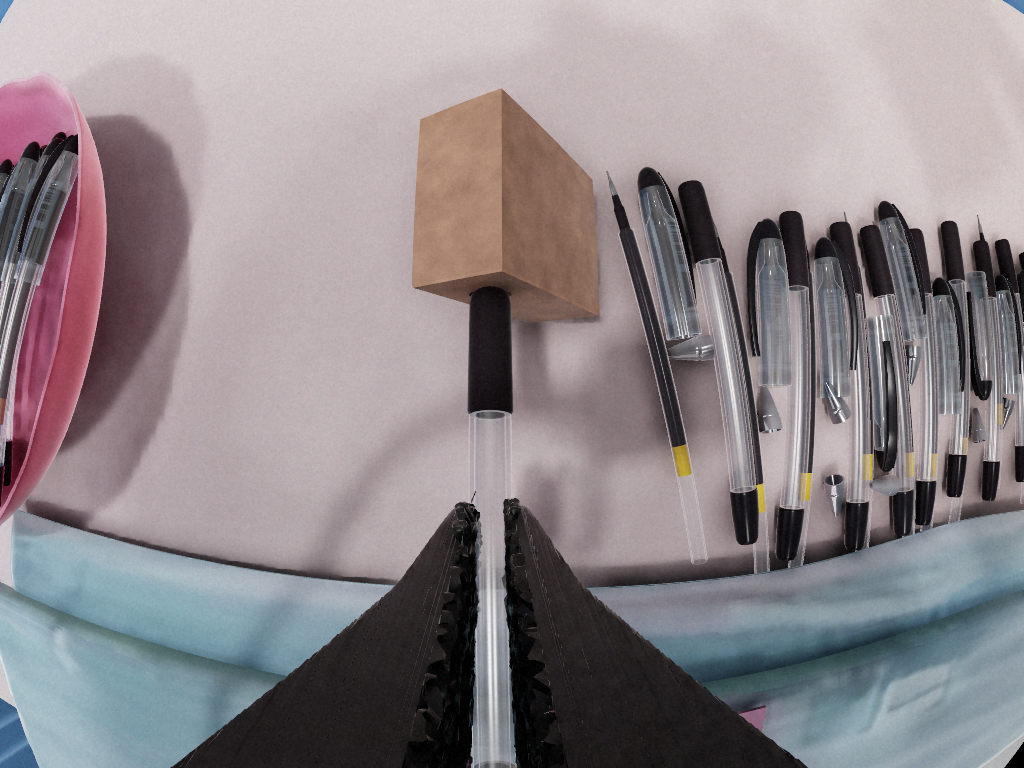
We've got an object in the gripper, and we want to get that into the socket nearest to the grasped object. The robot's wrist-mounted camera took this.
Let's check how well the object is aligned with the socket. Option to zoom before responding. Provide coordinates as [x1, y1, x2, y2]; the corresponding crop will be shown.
[380, 250, 590, 460]
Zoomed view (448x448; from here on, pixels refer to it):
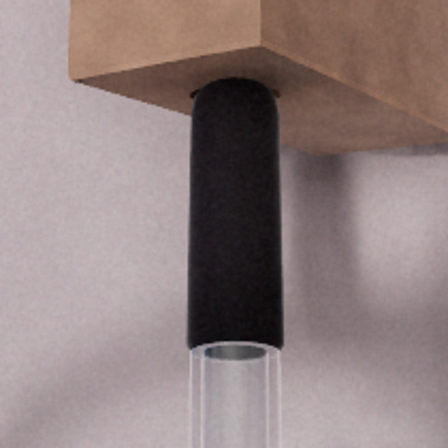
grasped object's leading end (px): (235, 94)
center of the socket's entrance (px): (235, 95)
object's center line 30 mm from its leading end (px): (235, 365)
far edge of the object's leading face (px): (235, 113)
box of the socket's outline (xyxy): [190, 84, 280, 105]
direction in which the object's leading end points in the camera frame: [-0.01, -0.95, 0.30]
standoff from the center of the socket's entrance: 1.1 mm
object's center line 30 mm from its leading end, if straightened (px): (237, 372)
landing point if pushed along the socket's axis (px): (235, 84)

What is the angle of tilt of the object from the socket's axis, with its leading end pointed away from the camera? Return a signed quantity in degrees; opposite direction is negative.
+14

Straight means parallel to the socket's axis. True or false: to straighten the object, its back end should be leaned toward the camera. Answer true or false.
false

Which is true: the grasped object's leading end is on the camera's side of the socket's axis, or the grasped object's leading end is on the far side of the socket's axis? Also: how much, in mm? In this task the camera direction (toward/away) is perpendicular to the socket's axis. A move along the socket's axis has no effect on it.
camera's side, 4.9 mm

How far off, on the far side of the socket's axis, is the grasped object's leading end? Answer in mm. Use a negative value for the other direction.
-4.9
